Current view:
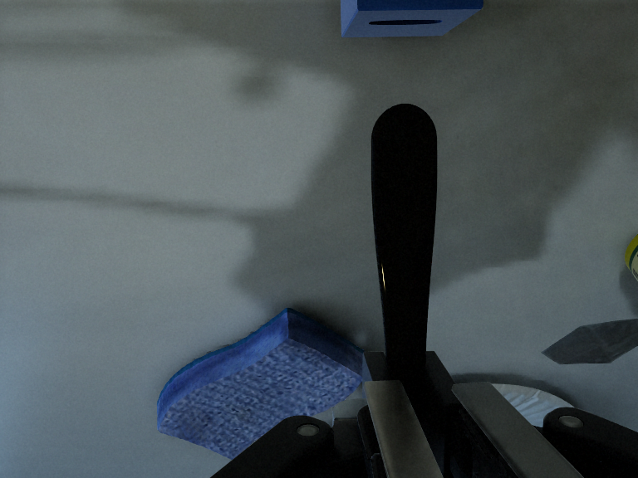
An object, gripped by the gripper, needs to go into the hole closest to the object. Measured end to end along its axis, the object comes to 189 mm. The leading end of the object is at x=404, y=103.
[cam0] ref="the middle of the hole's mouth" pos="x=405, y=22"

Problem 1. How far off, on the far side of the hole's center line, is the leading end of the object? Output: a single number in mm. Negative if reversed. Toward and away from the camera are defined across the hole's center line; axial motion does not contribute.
-9
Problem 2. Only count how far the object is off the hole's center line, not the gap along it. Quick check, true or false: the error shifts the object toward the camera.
True
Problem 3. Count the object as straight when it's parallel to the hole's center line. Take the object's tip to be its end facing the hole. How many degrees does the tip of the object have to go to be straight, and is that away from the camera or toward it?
3°, toward the camera
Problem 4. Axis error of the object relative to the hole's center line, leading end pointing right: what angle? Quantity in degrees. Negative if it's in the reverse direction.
+1
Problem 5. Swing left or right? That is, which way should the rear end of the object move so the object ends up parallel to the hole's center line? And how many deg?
1° right
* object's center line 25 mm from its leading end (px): x=403, y=190
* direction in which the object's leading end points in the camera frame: [-0.01, -0.99, -0.14]
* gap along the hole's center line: 24 mm
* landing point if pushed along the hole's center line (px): x=404, y=15
